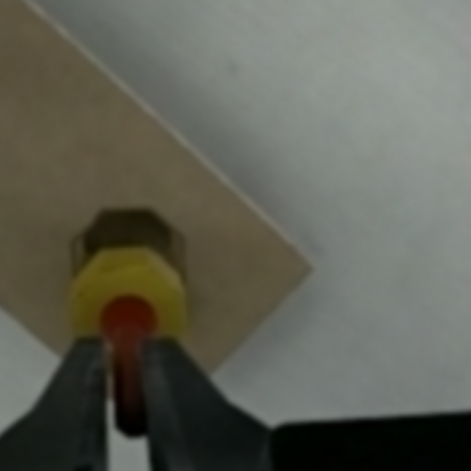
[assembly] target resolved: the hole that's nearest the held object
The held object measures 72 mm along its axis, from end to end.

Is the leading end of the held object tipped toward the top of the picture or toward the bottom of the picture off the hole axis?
Up
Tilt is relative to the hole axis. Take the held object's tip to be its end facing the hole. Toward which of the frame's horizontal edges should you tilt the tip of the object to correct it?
Toward the bottom edge
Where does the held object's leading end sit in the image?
(125, 272)
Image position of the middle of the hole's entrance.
(129, 262)
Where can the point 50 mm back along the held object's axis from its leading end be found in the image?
(130, 365)
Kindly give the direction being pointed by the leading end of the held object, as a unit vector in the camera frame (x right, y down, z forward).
[-0.07, -0.33, 0.94]
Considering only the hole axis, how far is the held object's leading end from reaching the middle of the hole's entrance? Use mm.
Can't tell exactly from nearly end-on: roughly 7 to 30 mm. A look from the side would help.
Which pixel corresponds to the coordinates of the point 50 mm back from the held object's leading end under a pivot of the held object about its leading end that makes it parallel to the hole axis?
(129, 346)
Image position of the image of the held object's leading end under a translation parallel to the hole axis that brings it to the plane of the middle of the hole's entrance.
(125, 259)
